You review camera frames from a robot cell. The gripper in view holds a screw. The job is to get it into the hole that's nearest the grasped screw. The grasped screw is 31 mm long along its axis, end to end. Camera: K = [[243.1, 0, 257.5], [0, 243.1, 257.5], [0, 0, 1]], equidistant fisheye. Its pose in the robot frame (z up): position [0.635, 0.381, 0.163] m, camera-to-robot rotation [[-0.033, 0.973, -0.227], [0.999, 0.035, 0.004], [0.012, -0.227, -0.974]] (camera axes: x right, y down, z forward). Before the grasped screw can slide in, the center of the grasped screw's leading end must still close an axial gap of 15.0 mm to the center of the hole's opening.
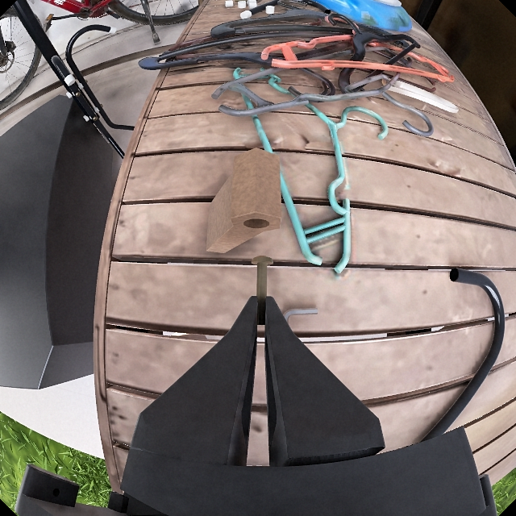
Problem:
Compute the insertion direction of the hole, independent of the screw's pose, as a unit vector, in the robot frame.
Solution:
[-1.00, -0.02, 0.00]

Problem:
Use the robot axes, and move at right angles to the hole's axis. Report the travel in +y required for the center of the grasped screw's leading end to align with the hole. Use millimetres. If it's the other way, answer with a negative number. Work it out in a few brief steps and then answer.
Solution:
Move right ≈ -2.9 mm, along [-0.02, 1.00, 0.02]
Move away from the camera ≈ -3.2 mm, along [0.00, 0.02, -1.00]
y: -2.9 × 1.0 + -3.2 × 0.02 = -3.0 mm
Final answer: -3.0

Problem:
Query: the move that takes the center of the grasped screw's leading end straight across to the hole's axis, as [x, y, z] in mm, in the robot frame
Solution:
[0.1, -2.9, 3.1]

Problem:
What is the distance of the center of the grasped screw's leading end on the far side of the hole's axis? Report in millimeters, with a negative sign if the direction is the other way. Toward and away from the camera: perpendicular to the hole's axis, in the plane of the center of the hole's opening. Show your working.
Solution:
Leading end at (262,256), hole at (256,223)
Gap along the axis ≈ 15.0 mm
Pushed straight in, it lands at (262,226)
Its miss has a component of 2.4 px away from the camera
Scale that way ≈ 0.75 px/mm
Offset = 2.4 / 0.75 = 3.2 mm
Final answer: 3.2

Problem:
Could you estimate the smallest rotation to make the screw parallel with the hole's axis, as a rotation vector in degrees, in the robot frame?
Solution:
[0, -1, 1]

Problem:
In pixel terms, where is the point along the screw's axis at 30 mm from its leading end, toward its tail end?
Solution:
(261,322)

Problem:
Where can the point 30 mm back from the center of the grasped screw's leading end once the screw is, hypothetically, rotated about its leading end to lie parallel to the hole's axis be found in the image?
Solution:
(261,322)
